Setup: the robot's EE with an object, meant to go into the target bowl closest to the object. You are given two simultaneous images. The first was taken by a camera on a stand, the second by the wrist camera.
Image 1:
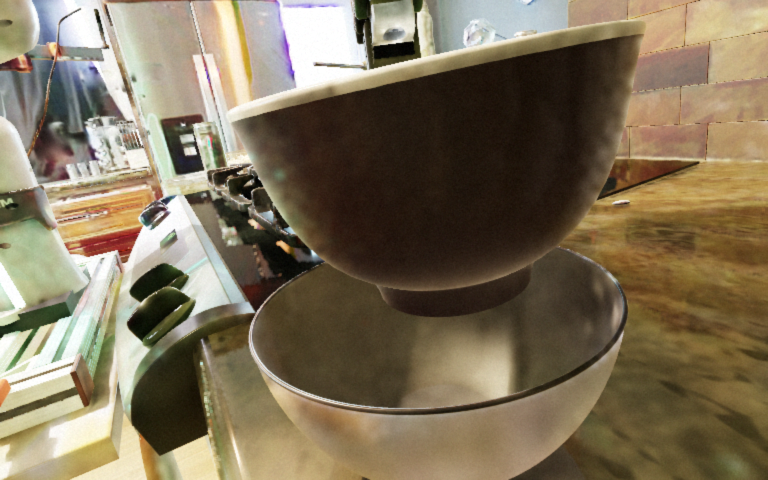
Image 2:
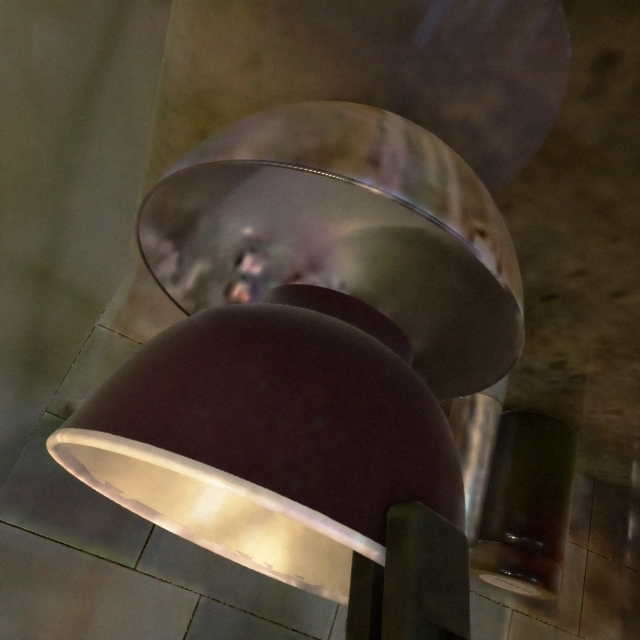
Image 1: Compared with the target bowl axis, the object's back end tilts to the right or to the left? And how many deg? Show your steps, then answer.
Leading end at x=453, y=278
50 mm back along its center line: x=430, y=133
If it were straight, that would be at x=438, y=131
The difference has a component of 8.5 px to the left
At about 3.25 px/mm, that's 8.5 / 3.25 = 2.6 mm
Its back end leans asin(2.6 / 50) = 3° that way, so its leading end points to the right
Answer: left, 3°

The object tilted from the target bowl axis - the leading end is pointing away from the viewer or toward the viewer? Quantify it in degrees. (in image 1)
away, 1°
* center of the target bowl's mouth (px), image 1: x=426, y=289
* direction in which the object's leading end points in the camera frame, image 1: [0.19, 0.93, 0.31]
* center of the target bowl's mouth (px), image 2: x=319, y=310
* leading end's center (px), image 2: x=334, y=335
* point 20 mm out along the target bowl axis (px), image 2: x=298, y=366
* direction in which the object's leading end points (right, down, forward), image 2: [0.35, -0.80, 0.48]
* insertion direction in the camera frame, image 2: [0.31, -0.83, 0.46]
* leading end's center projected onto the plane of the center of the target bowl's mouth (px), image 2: x=337, y=327
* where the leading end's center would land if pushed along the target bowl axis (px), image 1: x=454, y=286
